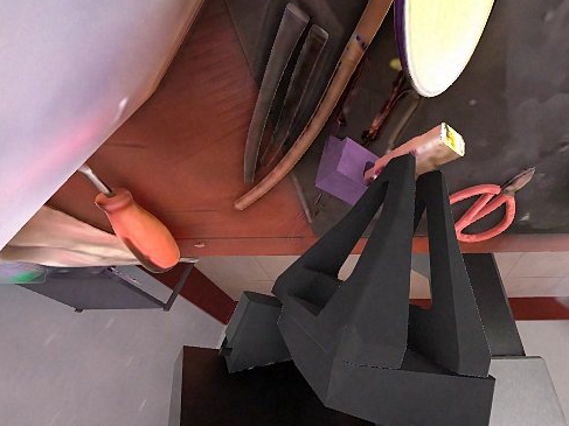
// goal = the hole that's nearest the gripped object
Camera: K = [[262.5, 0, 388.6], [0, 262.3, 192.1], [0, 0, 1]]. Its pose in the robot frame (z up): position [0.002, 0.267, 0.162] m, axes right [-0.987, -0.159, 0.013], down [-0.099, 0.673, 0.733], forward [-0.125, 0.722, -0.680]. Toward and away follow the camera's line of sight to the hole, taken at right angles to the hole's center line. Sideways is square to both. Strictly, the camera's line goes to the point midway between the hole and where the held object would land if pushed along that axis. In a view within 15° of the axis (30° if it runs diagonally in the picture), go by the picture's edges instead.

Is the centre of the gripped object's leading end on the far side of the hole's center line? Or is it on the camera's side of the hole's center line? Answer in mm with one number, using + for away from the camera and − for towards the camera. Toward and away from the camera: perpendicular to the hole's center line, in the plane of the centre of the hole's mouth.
-7.0

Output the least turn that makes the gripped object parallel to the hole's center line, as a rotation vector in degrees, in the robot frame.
[1, -1, 0]

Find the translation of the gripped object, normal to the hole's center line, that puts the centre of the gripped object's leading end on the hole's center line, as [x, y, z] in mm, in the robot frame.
[-3.7, 0.2, -6.1]

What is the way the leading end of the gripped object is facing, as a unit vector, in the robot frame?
[0.50, 0.81, -0.30]

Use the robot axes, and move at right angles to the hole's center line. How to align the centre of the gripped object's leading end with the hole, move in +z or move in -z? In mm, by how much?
-z, 6.1 mm

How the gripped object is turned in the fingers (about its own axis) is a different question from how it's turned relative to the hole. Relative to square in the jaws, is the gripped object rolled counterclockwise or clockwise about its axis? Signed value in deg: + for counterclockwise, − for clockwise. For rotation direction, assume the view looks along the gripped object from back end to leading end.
+1.2

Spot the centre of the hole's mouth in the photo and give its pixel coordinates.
(376, 175)

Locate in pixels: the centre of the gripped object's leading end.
(371, 180)

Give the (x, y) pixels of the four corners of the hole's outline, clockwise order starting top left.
(366, 159), (389, 173), (385, 191), (362, 177)

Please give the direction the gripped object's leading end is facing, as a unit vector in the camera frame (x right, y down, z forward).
[-0.63, 0.27, 0.73]

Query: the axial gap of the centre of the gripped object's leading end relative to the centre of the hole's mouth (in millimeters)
1.6 mm

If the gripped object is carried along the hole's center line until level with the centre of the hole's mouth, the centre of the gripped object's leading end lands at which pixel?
(370, 181)

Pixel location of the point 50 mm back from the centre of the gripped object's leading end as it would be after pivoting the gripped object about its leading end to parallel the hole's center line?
(437, 144)
